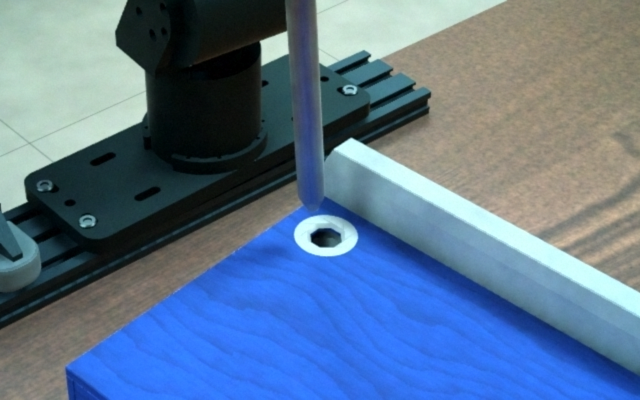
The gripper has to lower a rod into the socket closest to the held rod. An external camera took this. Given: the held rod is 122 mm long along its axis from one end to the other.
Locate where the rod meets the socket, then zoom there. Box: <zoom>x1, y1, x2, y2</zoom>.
<zoom>200, 120, 360, 280</zoom>
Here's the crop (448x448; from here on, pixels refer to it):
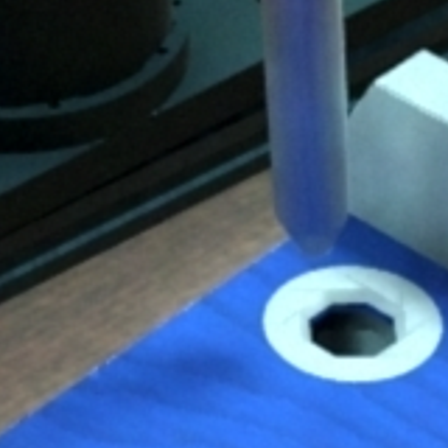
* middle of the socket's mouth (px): (353, 322)
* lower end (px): (315, 248)
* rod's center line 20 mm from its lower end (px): (306, 94)
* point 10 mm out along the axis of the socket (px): (357, 246)
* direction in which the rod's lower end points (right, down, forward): [0.04, 0.73, 0.68]
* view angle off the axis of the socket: 50°
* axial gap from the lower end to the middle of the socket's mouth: 12 mm
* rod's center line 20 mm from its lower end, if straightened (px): (322, 85)
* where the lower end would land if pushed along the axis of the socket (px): (311, 339)
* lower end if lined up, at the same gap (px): (358, 232)
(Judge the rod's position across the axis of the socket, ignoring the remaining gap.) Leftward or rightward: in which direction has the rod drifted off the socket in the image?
Leftward
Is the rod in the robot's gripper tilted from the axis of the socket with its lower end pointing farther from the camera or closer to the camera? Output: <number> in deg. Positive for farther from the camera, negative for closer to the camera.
4
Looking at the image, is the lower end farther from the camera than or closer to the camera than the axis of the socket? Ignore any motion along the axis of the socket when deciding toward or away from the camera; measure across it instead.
closer
